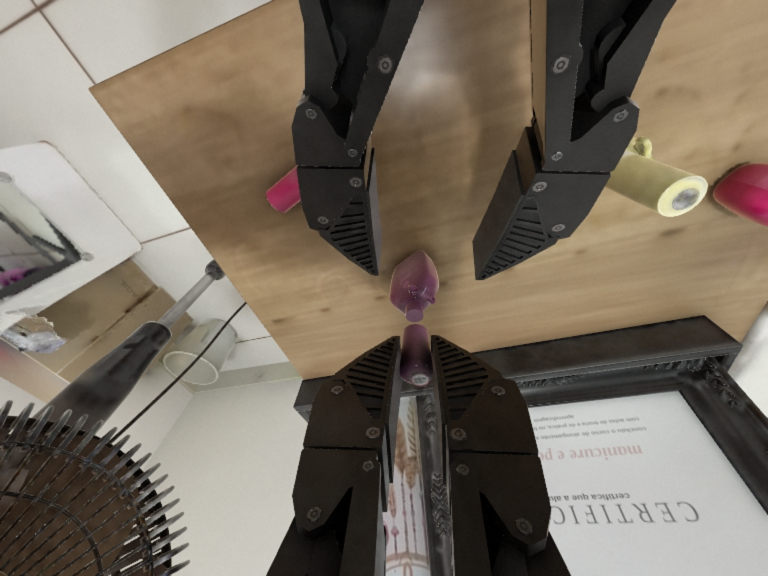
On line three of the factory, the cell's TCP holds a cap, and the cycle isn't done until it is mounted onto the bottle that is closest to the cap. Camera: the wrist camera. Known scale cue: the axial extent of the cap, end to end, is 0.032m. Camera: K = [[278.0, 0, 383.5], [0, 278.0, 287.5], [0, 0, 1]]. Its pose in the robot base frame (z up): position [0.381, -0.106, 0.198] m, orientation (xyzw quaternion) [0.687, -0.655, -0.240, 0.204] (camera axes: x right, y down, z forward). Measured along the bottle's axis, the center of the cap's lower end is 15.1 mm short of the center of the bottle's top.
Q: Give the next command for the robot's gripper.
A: Tilt the cap's back end 4° further from the camera, pivoting on its leading end. Then slide it straight on.
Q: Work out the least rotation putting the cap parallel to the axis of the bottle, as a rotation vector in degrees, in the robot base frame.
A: [1, -4, 0]
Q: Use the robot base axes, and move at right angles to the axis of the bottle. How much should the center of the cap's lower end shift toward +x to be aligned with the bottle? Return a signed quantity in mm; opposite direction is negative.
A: 0.2
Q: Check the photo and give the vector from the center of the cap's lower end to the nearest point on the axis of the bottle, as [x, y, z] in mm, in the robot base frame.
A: [0.2, 0.1, 0.0]
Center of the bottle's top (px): (414, 316)
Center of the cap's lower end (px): (415, 333)
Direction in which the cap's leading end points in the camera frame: [0.08, -0.53, 0.84]
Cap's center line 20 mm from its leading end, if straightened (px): (416, 359)
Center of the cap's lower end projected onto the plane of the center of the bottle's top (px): (414, 316)
